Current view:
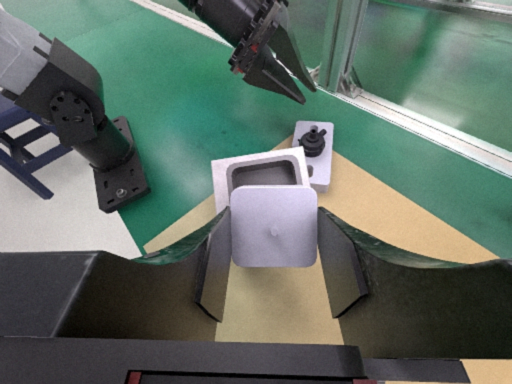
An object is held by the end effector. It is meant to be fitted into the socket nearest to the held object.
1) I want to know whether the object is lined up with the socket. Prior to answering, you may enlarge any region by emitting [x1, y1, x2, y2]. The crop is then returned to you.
[130, 120, 380, 370]
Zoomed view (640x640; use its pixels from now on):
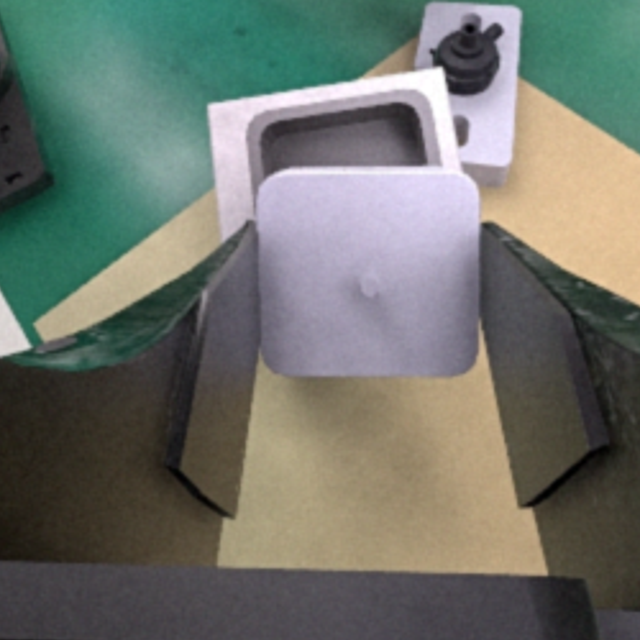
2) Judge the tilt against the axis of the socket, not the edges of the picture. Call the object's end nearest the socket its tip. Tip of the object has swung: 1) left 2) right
1
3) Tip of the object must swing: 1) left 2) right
2
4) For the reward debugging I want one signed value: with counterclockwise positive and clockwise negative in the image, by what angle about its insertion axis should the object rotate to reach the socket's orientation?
8°
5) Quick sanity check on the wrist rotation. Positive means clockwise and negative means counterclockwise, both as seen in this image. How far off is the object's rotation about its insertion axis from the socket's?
8°
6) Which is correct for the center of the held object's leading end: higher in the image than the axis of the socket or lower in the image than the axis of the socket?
Lower
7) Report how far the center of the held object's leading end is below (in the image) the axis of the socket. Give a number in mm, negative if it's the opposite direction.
25.3
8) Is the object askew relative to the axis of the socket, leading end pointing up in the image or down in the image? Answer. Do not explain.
Up
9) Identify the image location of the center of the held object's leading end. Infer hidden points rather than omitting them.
(365, 257)
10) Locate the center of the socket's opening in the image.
(347, 185)
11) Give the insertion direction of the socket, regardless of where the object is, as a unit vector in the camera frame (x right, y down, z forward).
[0.09, 0.17, 0.98]
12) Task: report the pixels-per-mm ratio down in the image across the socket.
2.9
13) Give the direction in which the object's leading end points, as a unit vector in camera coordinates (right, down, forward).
[0.04, -0.08, 1.00]
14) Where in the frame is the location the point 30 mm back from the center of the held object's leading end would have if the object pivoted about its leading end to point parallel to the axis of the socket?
(363, 252)
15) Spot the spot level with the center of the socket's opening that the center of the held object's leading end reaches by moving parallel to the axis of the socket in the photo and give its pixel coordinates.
(365, 261)
